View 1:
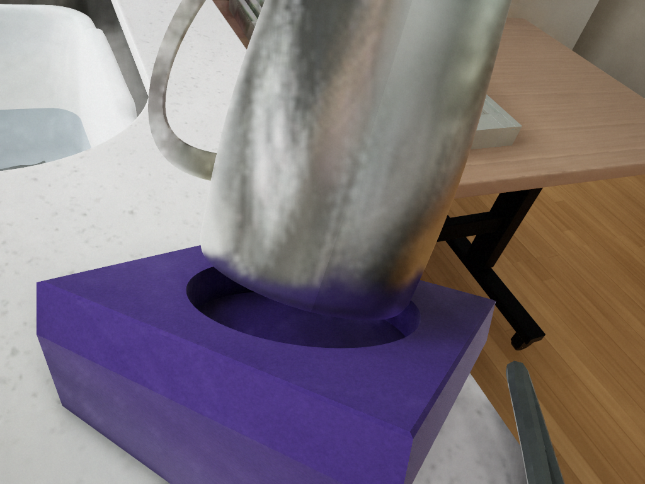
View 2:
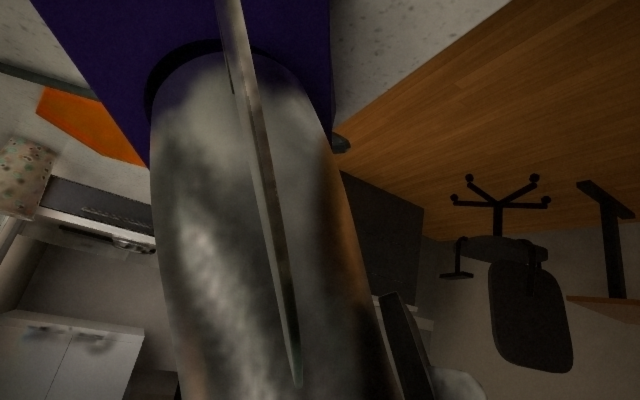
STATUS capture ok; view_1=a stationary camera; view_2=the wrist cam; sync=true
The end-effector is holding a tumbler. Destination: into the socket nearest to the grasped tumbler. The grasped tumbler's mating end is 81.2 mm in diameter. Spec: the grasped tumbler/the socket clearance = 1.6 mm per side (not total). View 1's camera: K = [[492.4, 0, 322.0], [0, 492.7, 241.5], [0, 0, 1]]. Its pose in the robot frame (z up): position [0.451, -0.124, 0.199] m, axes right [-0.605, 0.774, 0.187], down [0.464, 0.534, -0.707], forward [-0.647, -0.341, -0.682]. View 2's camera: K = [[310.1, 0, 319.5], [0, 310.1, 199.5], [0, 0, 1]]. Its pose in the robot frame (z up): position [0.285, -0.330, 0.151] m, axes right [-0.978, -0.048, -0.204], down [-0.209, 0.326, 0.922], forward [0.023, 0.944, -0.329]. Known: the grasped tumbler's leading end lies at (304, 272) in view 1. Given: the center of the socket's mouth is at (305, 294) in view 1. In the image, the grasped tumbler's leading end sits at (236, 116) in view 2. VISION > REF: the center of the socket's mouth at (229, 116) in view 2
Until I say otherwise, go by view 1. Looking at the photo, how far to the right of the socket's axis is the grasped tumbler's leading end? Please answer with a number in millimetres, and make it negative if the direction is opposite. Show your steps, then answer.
Leading end at (304, 272), socket at (305, 294)
Gap along the axis ≈ 6.5 mm
Pushed straight in, it lands at (301, 289)
Its miss has a component of 4.2 px left
Scale that way ≈ 2.69 px/mm
Offset = 4.2 / 2.69 = 1.6 mm
Final answer: -1.6
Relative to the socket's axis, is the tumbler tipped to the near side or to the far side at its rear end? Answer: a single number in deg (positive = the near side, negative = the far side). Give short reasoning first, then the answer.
If it were straight, the tumbler would be seen about 73° from end-on
It's seen about 72° from end-on
Its rear end leans 73 - 72 = 1° to the near side, so its leading end points to the far side
Final answer: +1
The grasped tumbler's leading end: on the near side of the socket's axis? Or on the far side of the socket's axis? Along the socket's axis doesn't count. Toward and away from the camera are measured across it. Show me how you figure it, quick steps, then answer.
View 1: leading end at (304, 272), socket at (305, 294)
View 2: leading end at (236, 116), socket at (229, 116)
Let g be the gap along the axis, d the offset away from view 1's camera, and s the offset to the right in view 1
s ≈ -1.6 mm
In view 1 it looks 8.0 mm out along the axis: 0.94 g + 0.34 d = 8.0
In view 2 it looks 3.4 mm across the axis (right is positive): 0.76 d + 0.64 s = 3.4
Solving: g = 6.4 mm, d = 5.8 mm
Final answer: far side
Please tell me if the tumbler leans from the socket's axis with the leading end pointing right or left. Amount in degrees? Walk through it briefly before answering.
Leading end at (304, 272)
50 mm back along its center line: (345, 142)
If it were straight, that would be at (322, 137)
The difference has a component of 23.4 px right
At about 2.86 px/mm, that's 23.4 / 2.86 = 8.2 mm
Its rear end leans asin(8.2 / 50) = 9° that way, so its leading end points left
Final answer: left, 9°
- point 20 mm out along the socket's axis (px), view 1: (312, 242)
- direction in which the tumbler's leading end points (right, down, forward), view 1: [-0.30, 0.93, 0.24]
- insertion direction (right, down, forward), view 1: [-0.14, 0.96, 0.23]
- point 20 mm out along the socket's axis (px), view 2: (230, 139)
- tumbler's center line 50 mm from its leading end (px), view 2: (252, 193)
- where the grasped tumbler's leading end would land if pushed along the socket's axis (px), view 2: (235, 109)
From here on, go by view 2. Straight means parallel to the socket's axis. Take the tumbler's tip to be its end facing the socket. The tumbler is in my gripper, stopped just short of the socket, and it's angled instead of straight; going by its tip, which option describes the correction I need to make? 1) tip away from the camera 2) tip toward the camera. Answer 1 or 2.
1
